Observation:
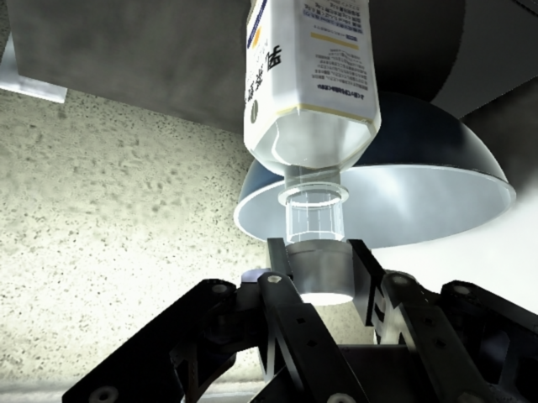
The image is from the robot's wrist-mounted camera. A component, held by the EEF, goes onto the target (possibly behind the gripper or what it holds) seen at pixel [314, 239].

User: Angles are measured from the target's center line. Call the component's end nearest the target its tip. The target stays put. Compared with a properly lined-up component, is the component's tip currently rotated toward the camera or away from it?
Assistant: The tip is rotated 4.7° away from the camera.
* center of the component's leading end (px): (316, 250)
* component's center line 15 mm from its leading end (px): (318, 284)
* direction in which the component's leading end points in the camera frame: [0.00, -0.90, 0.43]
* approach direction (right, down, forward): [0.00, -0.94, 0.35]
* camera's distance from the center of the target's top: 17.1 cm
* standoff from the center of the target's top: 6 mm
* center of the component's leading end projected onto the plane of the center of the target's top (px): (315, 237)
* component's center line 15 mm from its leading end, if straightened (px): (317, 284)
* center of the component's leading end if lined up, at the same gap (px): (315, 251)
